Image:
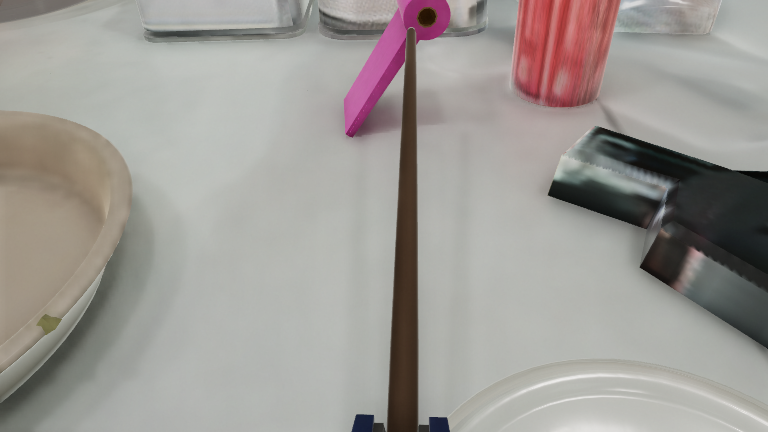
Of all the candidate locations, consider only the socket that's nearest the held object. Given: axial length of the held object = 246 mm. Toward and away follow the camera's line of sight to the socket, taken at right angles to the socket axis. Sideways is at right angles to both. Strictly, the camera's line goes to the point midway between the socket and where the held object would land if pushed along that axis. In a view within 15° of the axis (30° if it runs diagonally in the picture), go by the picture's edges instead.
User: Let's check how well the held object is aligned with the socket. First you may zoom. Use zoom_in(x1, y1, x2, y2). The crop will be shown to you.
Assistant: zoom_in(380, 0, 480, 100)
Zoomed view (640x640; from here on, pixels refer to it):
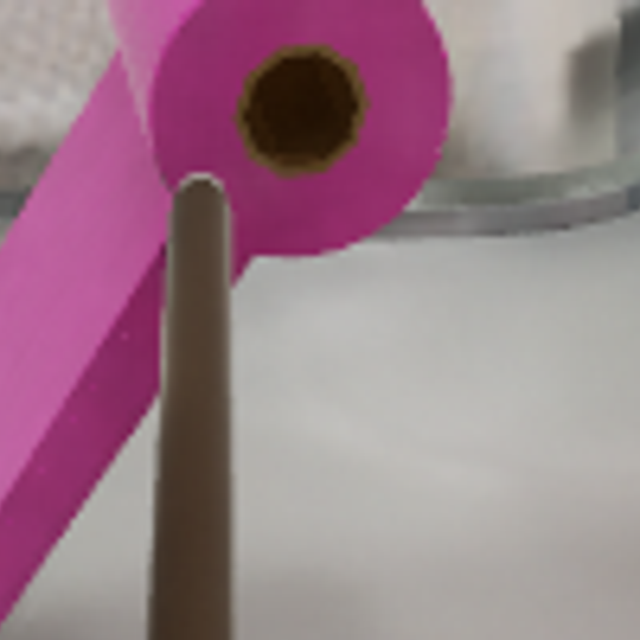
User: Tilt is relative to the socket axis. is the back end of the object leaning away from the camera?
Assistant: yes
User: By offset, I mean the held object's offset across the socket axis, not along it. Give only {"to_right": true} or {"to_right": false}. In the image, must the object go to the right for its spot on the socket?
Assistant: {"to_right": true}
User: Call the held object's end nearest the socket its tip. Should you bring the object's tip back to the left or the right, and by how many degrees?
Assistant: The left, 10°
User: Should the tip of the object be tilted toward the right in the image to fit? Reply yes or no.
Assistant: no
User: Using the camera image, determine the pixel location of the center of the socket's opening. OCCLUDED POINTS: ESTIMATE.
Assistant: (301, 111)
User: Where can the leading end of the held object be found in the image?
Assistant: (200, 194)
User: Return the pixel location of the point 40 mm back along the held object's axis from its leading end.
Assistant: (192, 545)
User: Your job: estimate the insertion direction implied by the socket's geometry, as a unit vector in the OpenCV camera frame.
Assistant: [-0.08, -0.63, 0.78]
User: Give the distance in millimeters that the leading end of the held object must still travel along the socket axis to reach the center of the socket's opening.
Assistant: 10.4 mm
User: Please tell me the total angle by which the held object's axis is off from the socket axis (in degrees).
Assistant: 12 degrees
